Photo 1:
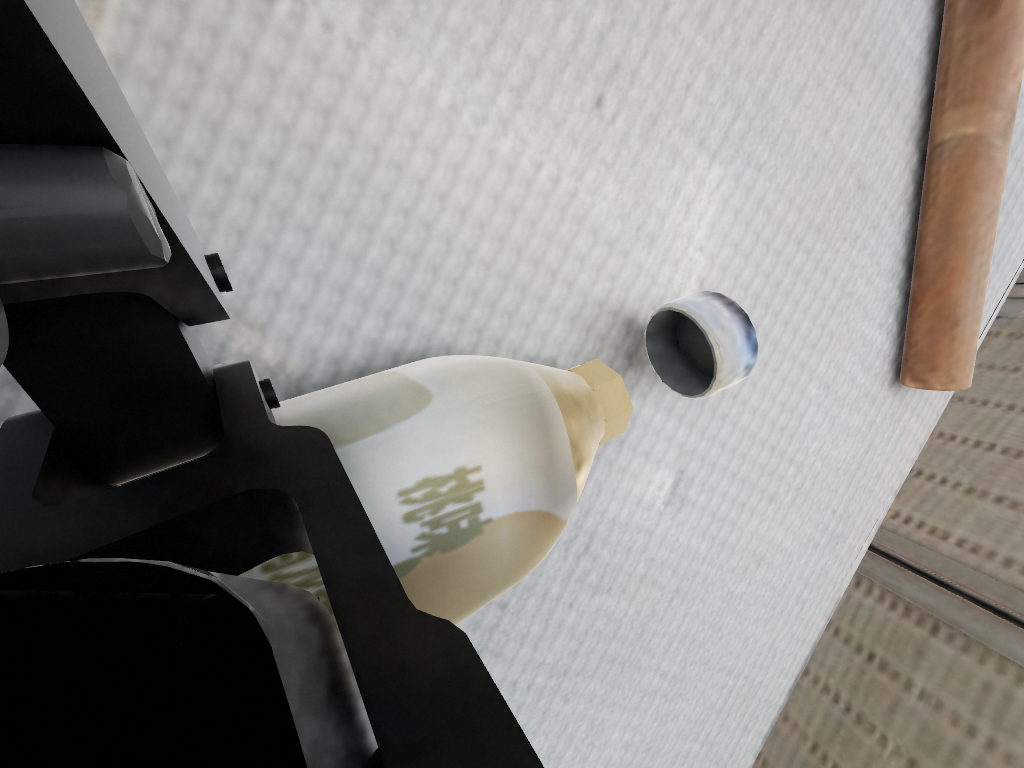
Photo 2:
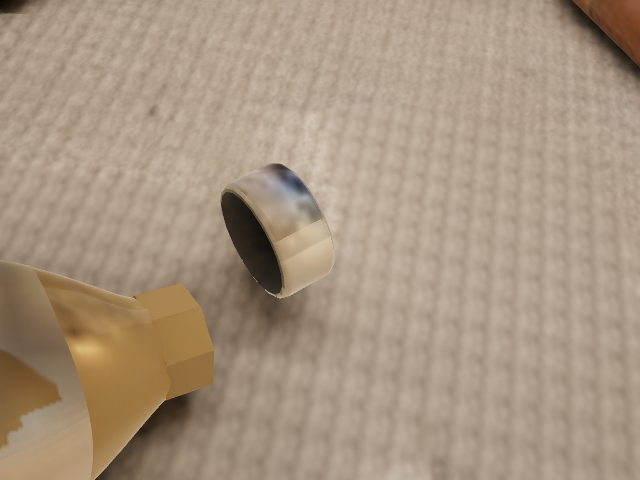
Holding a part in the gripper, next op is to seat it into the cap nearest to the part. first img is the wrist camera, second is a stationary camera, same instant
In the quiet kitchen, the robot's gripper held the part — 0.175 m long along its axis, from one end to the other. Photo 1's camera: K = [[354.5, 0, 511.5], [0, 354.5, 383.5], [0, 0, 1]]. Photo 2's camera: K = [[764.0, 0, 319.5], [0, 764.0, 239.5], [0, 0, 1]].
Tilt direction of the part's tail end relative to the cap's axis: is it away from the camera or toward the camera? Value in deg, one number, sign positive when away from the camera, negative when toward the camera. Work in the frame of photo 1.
-15
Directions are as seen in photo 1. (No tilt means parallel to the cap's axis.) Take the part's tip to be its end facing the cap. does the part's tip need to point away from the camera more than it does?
no
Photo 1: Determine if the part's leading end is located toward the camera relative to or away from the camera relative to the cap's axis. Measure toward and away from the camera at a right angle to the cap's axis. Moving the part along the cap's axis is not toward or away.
Away
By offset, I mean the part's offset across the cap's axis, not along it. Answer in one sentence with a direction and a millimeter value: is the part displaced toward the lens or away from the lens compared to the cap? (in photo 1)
It is displaced 15.4 mm away from the lens.
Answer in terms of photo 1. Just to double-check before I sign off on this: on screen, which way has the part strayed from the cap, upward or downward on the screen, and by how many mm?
Downward, 3.6 mm
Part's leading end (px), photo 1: (600, 397)
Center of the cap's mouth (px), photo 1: (676, 353)
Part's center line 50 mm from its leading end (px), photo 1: (485, 450)
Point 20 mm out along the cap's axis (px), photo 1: (628, 374)
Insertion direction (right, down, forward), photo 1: [0.91, -0.36, 0.21]
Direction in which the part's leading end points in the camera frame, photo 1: [0.83, -0.31, 0.45]
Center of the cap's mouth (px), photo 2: (251, 243)
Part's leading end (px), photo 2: (190, 335)
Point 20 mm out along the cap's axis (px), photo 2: (187, 276)
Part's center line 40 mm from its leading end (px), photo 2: (41, 382)
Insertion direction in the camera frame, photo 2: [0.82, -0.44, 0.37]
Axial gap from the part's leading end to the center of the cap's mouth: 25.7 mm
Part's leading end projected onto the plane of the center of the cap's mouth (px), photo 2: (269, 292)
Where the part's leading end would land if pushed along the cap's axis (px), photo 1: (656, 372)
